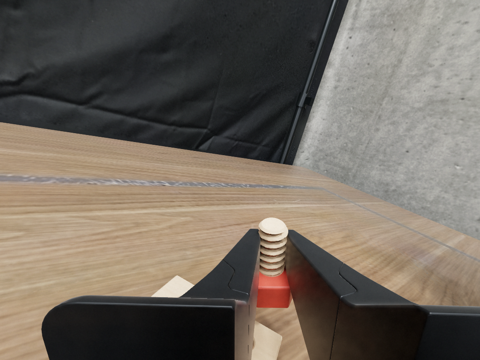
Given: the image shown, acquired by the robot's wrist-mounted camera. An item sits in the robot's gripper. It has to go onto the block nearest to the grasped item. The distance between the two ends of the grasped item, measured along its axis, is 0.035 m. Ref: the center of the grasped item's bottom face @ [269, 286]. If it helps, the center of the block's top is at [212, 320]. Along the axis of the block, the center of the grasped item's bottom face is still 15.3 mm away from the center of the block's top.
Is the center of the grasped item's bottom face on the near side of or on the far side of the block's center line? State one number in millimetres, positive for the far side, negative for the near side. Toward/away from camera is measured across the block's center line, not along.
17

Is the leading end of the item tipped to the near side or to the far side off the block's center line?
Far side

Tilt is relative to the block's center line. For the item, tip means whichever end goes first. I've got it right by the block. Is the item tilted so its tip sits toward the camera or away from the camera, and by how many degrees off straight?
Tip away from the camera, 12°

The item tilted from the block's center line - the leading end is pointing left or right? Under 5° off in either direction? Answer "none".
Right
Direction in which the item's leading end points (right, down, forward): [0.00, 0.92, 0.40]
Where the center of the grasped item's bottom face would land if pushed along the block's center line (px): [259, 311]
